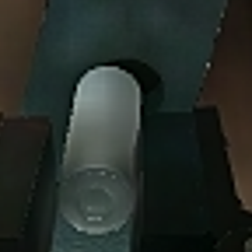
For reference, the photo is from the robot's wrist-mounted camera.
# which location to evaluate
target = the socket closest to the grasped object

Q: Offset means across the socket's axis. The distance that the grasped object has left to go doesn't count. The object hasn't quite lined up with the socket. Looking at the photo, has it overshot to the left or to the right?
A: It has overshot to the left.

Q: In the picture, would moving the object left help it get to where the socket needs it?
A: No

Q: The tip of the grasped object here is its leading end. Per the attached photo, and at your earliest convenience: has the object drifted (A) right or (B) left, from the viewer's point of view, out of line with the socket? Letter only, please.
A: B
